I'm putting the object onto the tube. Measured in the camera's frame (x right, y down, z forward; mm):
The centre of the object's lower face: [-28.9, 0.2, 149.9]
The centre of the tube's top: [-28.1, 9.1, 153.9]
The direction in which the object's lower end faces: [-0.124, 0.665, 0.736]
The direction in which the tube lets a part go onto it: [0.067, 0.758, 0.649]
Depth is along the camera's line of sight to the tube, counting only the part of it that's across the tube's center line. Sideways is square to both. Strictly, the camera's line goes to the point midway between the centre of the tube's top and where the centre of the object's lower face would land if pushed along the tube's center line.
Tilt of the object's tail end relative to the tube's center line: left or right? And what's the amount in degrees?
8° right
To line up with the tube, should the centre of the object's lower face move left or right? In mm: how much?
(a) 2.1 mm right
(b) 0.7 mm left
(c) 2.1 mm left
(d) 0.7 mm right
b
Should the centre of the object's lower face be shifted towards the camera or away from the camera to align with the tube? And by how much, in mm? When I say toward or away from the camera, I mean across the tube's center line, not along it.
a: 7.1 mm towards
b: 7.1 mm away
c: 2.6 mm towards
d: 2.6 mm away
c
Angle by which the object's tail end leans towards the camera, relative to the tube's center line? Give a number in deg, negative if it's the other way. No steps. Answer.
10
